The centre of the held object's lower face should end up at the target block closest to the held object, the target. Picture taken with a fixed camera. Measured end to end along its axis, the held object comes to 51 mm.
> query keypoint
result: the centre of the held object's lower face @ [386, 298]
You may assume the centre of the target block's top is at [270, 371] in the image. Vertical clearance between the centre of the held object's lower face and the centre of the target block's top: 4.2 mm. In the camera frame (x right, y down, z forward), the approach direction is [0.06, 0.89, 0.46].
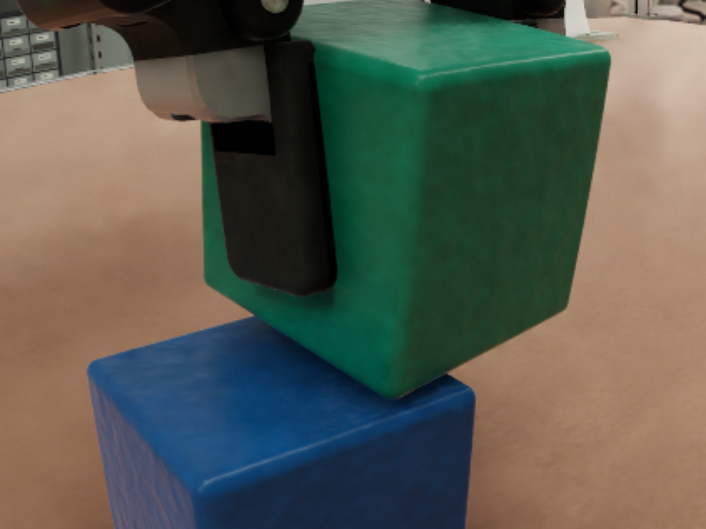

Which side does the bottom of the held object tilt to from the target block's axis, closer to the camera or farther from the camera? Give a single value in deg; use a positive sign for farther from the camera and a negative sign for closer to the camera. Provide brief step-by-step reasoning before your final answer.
If it were straight, the held object would be seen about 68° from end-on
It's seen about 62° from end-on
Its back end leans 68 - 62 = 6° closer to the camera, so its bottom points farther from the camera
Final answer: 6

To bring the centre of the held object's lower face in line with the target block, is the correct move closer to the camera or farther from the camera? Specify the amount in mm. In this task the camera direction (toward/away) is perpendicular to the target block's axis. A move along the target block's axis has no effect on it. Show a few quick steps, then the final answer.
Bottom at [386, 298], target block at [270, 371]
Gap along the axis ≈ 4.2 mm
Pushed straight on, it lands at [386, 319]
Its miss has a component of 49.2 px farther from the camera
Scale that way ≈ 2.42 px/mm
Offset = 49.2 / 2.42 = 20.3 mm
Final answer: 20.3 mm closer

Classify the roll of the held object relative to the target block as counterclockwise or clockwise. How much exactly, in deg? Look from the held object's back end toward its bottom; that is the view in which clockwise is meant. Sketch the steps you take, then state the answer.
Across its bottom, its midline runs from [299, 252] to [490, 355]
Matched to the target block, that would run from [315, 247] to [473, 363]
So it's rolled about 10° counterclockwise
Final answer: 10 degrees counterclockwise

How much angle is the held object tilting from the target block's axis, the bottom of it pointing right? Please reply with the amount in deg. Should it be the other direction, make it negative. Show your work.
Bottom at [386, 298]
50 mm back along its center line: [409, 29]
If it were straight, that would be at [383, 24]
The difference has a component of 23.0 px right
At about 6.06 px/mm, that's 23.0 / 6.06 = 3.8 mm
Its back end leans asin(3.8 / 50) = 4° that way, so its bottom points left
Final answer: -4

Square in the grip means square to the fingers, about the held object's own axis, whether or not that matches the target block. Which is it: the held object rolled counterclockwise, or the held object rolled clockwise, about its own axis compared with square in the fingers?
counterclockwise
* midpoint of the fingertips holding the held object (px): [399, 257]
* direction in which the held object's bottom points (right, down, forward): [-0.01, 0.83, 0.56]
